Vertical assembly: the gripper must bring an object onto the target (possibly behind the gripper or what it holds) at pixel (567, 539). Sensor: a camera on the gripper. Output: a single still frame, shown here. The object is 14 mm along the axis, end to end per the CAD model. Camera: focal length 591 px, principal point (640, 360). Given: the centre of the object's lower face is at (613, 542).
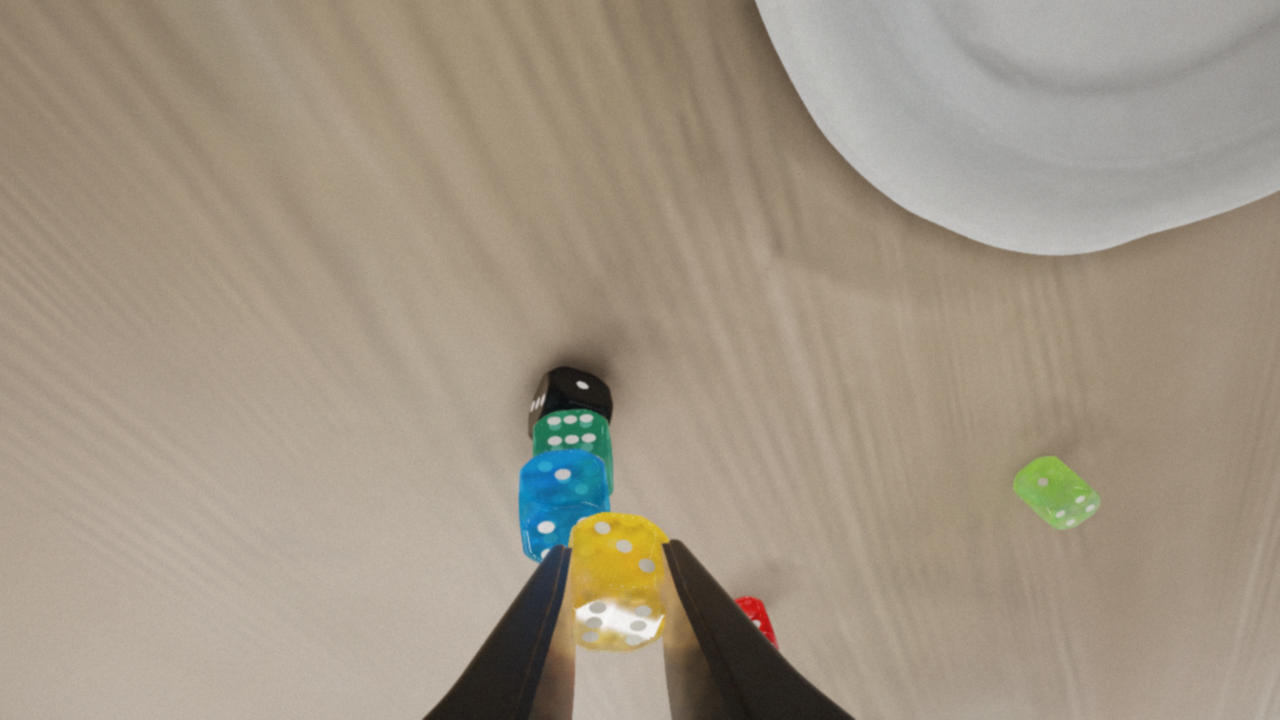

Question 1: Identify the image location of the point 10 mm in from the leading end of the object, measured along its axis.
(615, 598)
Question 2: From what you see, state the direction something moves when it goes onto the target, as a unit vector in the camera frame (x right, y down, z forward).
[-0.15, -0.51, 0.85]
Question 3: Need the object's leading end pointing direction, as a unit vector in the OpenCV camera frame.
[-0.06, -0.50, 0.86]
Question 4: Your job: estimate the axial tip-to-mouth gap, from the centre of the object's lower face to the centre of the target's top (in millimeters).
2.2 mm
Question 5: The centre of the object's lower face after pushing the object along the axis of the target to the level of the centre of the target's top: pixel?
(612, 532)
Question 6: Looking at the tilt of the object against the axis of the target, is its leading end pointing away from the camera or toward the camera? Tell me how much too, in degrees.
away, 1°
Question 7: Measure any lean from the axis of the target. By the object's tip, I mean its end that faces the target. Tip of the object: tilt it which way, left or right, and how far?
5° to the left
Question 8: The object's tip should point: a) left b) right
a
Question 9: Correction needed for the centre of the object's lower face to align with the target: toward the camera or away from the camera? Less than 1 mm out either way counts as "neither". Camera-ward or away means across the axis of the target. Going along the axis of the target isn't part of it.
neither
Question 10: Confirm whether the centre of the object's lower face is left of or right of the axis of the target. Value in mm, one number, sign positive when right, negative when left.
+7.0
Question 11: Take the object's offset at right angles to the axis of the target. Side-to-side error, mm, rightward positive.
7.0 mm
